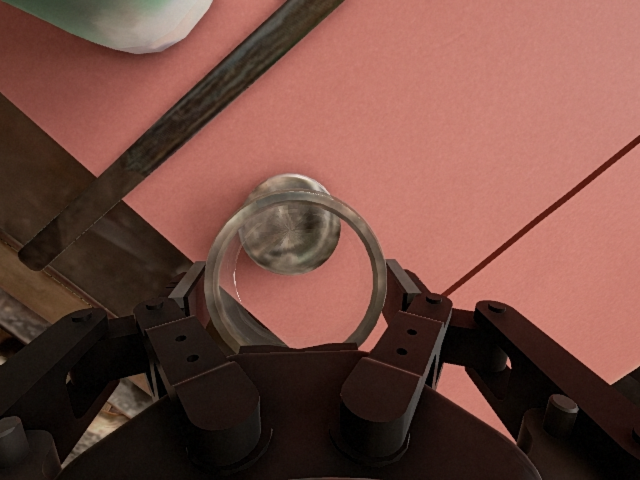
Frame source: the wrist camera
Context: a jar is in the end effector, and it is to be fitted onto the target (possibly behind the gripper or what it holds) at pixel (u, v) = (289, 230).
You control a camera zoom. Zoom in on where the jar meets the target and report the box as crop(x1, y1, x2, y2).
crop(150, 110, 450, 410)
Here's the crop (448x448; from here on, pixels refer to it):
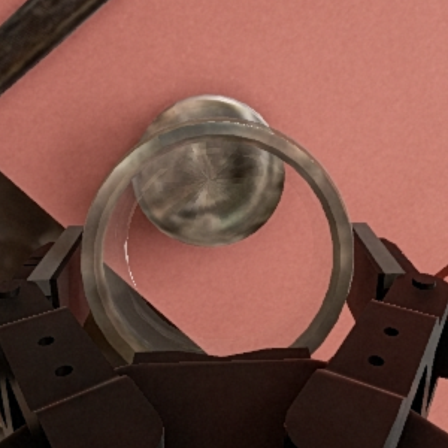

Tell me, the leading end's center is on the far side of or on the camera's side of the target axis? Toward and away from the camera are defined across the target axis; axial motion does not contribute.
far side

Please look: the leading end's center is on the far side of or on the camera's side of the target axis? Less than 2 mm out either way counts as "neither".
far side

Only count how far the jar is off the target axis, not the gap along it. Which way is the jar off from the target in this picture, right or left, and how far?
Right, 7 mm

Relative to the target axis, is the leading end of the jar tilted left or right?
right

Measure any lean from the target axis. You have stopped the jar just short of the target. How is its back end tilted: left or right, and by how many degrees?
Left, 2°

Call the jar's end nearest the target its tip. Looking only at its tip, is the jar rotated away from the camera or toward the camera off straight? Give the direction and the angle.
Away from the camera, 21°

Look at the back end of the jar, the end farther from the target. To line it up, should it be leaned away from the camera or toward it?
Away
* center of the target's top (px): [208, 179]
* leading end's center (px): [221, 245]
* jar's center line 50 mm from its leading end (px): [219, 252]
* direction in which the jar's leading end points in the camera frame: [-0.06, 0.06, 1.00]
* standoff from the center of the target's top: 46 mm
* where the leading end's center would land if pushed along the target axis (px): [222, 204]
